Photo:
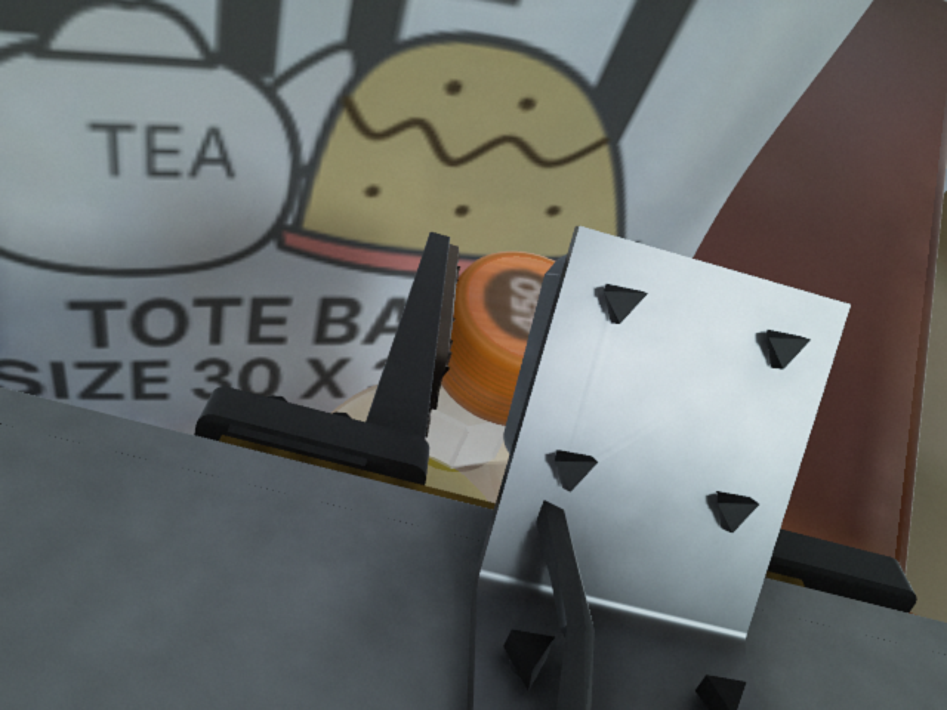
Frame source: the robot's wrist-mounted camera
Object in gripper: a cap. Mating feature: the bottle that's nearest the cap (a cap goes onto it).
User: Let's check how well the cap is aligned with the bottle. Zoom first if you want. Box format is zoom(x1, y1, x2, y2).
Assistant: zoom(360, 250, 630, 520)
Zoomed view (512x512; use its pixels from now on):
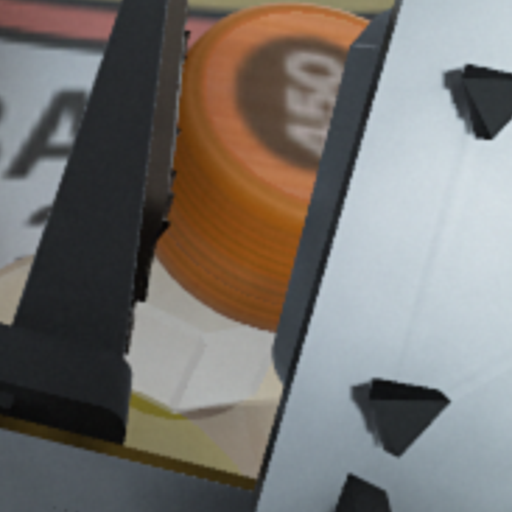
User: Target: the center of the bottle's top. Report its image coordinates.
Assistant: (208, 244)
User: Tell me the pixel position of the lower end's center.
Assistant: (275, 214)
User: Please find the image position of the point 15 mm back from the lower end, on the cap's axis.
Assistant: (316, 129)
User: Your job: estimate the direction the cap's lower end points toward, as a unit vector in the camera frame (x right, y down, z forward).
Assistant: [-0.25, 0.59, 0.77]
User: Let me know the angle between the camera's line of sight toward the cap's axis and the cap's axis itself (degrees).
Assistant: 40 degrees
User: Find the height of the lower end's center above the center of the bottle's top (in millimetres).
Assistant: 6.2 mm
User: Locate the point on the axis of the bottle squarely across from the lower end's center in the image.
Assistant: (222, 211)
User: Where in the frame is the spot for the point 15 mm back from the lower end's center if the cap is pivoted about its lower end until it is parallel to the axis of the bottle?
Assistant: (316, 129)
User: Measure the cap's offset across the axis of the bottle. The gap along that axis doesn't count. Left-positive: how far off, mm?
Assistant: -5.4 mm
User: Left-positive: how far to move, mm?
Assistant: 5.4 mm
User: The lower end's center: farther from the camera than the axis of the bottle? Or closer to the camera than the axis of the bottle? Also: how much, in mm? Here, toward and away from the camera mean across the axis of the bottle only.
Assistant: farther, 2.7 mm
